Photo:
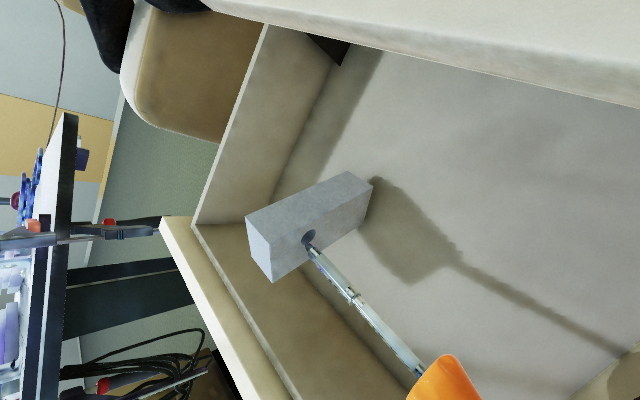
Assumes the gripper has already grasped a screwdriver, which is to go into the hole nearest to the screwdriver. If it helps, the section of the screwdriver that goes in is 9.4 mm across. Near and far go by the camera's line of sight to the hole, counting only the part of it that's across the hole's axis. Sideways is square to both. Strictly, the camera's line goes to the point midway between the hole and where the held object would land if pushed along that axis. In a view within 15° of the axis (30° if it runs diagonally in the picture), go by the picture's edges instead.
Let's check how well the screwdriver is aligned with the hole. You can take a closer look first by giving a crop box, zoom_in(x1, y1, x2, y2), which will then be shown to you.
zoom_in(240, 200, 340, 300)
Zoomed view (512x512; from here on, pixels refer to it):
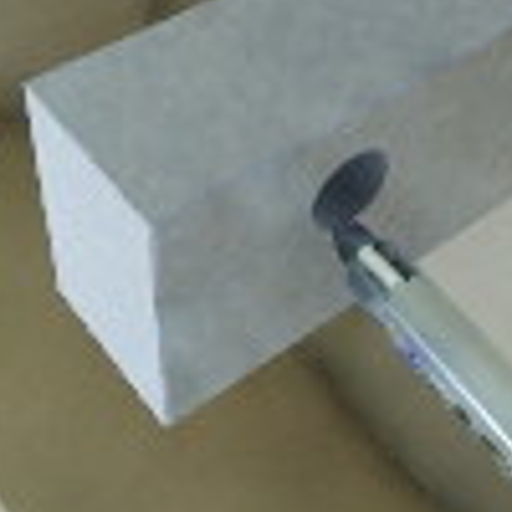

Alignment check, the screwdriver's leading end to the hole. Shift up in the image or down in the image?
Up

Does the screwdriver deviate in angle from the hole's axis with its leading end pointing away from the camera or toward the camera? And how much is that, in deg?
12 deg away

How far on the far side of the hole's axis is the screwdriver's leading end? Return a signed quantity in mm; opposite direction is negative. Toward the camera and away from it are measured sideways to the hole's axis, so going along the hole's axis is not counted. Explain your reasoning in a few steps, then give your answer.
Leading end at [332, 221], hole at [350, 190]
Gap along the axis ≈ 2.6 mm
Pushed straight in, it lands at [321, 210]
Its miss has a component of 7.6 px toward the camera
Scale that way ≈ 3.29 px/mm
Offset = 7.6 / 3.29 = 2.3 mm
Answer: -2.3

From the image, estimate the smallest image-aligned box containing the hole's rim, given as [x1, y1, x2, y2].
[311, 150, 387, 229]

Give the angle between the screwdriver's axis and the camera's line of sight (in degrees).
49

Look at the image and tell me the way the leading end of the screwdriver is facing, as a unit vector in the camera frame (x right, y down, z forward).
[-0.55, -0.43, 0.72]

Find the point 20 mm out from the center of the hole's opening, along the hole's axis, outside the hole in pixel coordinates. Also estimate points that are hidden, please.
[440, 275]

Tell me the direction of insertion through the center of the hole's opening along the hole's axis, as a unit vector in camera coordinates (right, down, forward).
[-0.66, -0.52, 0.55]
